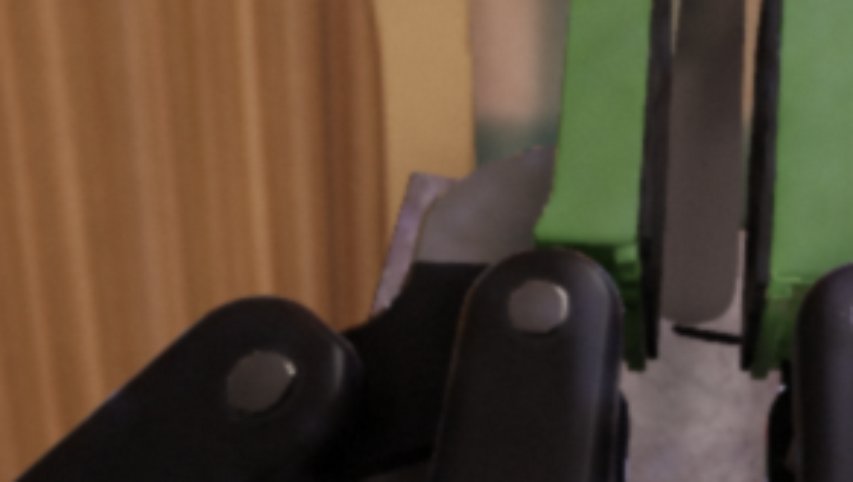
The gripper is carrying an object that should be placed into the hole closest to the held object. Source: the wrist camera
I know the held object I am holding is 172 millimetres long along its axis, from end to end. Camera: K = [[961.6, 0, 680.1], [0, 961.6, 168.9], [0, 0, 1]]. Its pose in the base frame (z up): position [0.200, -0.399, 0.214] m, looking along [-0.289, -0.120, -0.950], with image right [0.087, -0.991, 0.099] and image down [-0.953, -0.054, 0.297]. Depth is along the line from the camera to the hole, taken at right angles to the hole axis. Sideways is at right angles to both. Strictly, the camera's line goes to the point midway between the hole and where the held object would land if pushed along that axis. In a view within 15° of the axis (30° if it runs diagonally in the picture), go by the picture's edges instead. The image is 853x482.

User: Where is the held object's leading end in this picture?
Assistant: [687, 322]

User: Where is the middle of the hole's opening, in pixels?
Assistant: [715, 337]

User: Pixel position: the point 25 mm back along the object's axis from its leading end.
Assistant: [692, 258]

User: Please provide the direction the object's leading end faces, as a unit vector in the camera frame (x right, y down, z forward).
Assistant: [-0.03, 0.55, 0.84]

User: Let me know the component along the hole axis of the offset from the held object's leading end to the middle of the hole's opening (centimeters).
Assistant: 0.3

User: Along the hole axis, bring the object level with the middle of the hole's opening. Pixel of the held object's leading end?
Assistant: [683, 332]

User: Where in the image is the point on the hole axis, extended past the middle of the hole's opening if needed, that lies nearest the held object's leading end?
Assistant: [720, 327]

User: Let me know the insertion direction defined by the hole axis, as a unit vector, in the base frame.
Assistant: [-0.86, 0.12, -0.50]

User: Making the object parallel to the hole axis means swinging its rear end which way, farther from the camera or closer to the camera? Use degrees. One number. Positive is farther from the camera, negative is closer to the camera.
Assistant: 14

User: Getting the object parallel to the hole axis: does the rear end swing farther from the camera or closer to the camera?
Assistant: Farther

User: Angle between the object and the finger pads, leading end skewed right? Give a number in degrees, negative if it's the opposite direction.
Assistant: 0

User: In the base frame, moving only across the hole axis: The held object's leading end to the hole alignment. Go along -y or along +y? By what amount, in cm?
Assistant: 0.6 cm -y

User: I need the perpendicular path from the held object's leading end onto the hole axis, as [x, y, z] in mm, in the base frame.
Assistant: [-0.8, -6.1, -0.1]

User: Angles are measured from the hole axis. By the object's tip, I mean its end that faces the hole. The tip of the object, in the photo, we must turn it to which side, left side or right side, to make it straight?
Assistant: left

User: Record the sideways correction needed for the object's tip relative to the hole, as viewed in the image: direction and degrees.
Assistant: Left, 8°
